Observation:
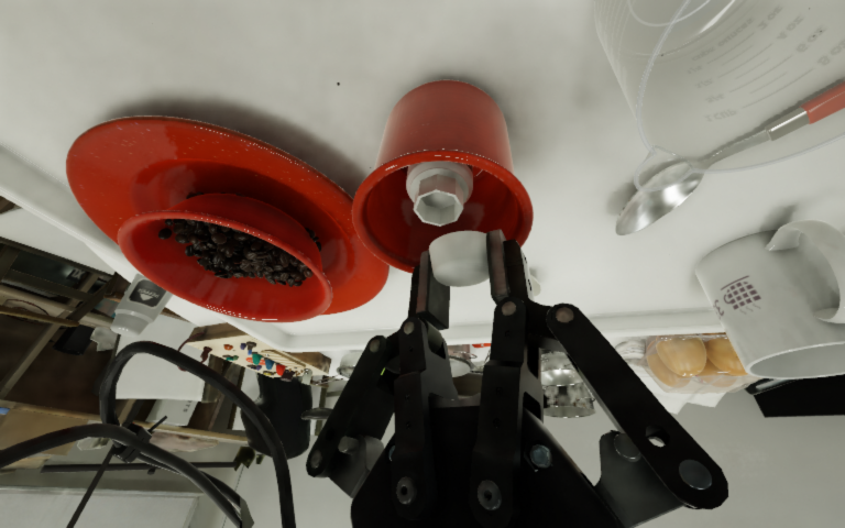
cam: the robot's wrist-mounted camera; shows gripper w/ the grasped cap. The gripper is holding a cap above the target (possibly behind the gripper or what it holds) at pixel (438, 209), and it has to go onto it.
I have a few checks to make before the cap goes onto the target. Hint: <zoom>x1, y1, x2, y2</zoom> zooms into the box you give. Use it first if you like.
<zoom>350, 160, 520, 330</zoom>
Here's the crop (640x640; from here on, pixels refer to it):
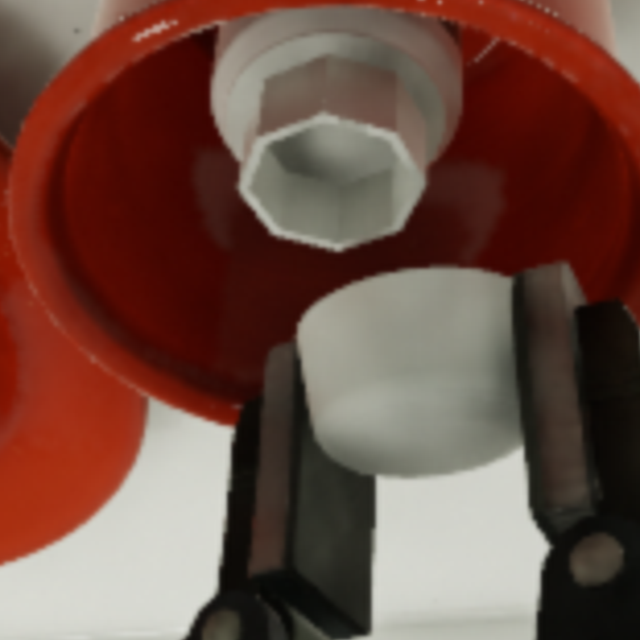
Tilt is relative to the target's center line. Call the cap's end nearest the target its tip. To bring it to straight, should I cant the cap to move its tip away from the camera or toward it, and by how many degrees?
Tip away from the camera, 12°
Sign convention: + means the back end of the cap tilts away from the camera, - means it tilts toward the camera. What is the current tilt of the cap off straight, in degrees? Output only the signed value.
+12
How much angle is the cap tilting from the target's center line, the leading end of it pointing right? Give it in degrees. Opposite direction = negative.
-7
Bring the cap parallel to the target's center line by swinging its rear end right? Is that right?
No
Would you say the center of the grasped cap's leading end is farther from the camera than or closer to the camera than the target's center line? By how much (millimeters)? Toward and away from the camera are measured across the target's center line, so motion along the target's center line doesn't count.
Farther, 5.3 mm
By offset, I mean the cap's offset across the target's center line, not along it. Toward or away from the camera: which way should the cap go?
Toward the camera
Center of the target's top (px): (333, 186)
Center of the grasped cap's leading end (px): (417, 328)
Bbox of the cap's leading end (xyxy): [296, 267, 539, 378]
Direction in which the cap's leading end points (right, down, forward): [-0.06, -0.91, 0.40]
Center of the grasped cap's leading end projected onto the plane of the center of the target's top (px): (417, 214)
